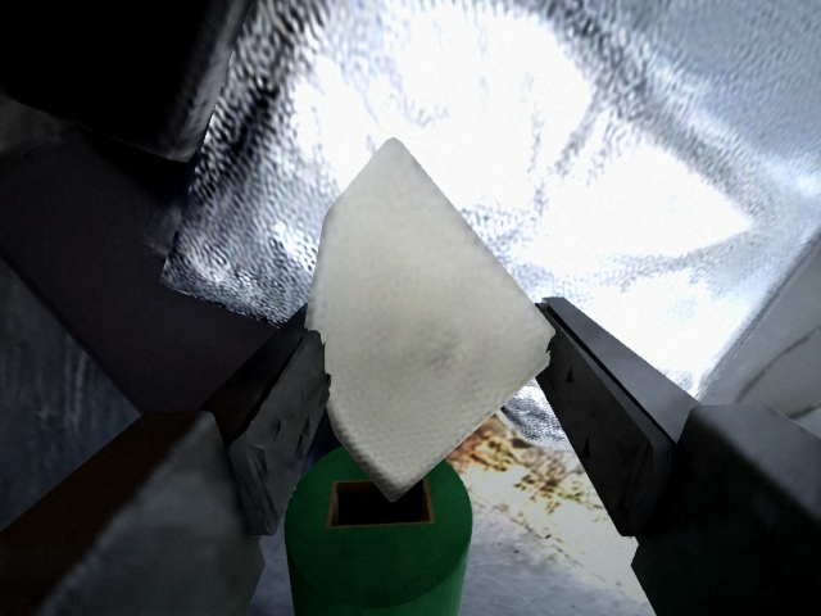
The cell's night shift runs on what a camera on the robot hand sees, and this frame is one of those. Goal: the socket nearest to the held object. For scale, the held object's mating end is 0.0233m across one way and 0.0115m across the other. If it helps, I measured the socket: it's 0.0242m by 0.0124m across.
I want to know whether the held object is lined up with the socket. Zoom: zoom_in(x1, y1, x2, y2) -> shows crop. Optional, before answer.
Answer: zoom_in(130, 166, 580, 616)
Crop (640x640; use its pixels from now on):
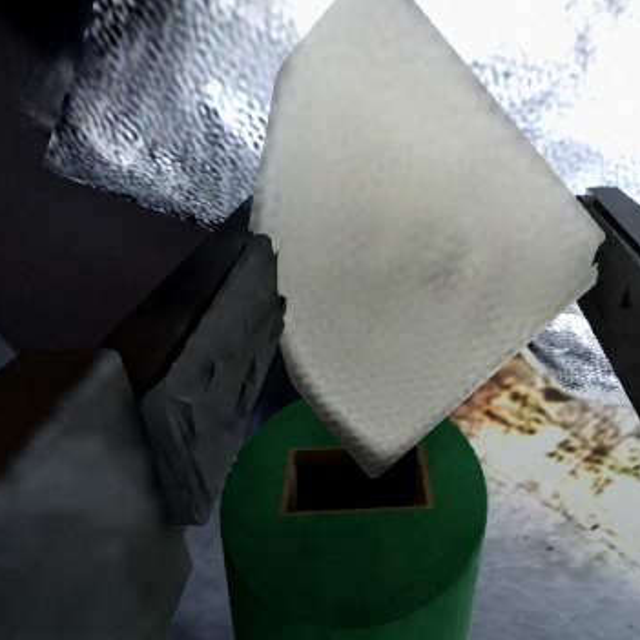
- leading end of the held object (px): (376, 448)
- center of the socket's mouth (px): (357, 476)
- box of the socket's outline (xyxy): [285, 445, 427, 512]
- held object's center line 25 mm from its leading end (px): (381, 336)
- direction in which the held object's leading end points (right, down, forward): [-0.05, 0.91, 0.40]
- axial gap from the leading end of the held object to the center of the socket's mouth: 7.3 mm
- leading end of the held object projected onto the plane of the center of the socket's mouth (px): (375, 478)

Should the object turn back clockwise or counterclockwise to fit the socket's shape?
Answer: counterclockwise

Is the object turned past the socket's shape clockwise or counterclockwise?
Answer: clockwise

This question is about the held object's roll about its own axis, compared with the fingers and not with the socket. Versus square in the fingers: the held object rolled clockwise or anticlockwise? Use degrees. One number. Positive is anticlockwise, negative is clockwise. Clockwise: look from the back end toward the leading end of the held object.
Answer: 0

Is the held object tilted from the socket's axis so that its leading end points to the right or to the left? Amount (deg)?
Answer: 0 degrees

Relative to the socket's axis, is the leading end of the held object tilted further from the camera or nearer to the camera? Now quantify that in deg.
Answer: 3 degrees further

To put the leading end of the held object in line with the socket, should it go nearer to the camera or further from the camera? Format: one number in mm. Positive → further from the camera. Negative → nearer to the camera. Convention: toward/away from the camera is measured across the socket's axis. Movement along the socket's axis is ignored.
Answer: 0.4
